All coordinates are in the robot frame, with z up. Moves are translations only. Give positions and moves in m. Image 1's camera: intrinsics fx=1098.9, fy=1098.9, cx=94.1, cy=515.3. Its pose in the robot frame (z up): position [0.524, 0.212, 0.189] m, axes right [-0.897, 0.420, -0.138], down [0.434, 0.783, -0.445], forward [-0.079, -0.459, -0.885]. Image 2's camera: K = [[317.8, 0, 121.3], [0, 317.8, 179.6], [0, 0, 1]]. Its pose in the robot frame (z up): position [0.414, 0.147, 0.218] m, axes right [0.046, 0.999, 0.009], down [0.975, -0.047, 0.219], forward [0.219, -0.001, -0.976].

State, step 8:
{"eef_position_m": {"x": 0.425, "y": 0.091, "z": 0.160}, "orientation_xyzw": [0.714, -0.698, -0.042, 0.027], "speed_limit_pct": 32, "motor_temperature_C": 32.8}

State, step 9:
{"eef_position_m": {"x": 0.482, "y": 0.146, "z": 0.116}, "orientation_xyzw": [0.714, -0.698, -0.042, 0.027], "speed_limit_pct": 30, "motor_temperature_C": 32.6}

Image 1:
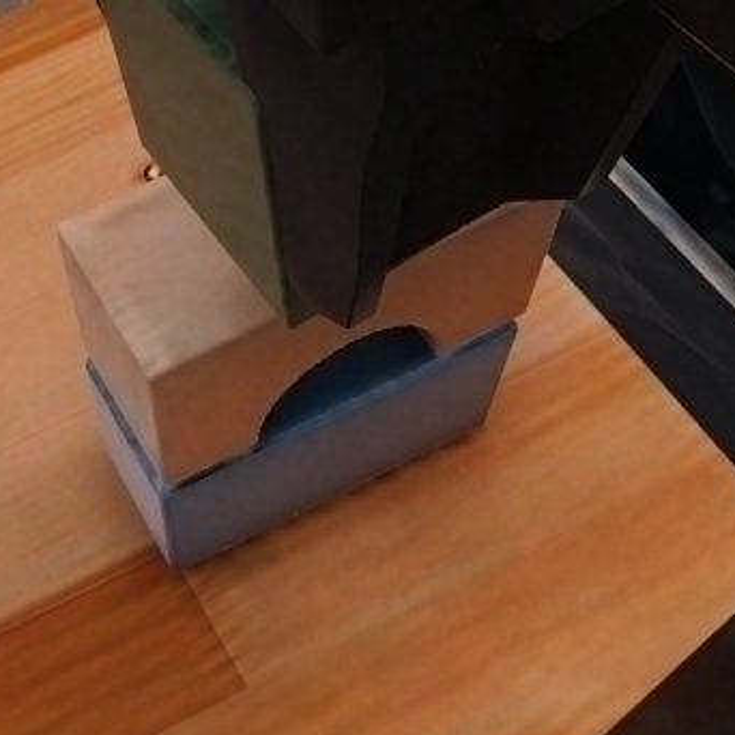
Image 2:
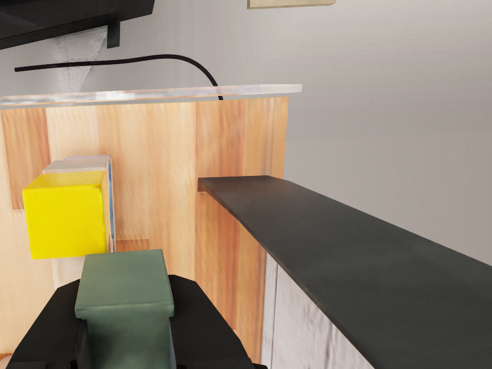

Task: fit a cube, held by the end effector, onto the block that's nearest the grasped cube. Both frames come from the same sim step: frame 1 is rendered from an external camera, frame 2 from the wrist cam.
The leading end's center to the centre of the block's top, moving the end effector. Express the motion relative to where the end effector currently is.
{"x": 0.005, "y": -0.022, "z": -0.032}

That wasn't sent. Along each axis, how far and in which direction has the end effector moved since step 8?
{"x": 0.057, "y": 0.055, "z": -0.044}

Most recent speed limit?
30%

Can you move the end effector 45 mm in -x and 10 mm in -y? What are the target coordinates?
{"x": 0.437, "y": 0.136, "z": 0.116}
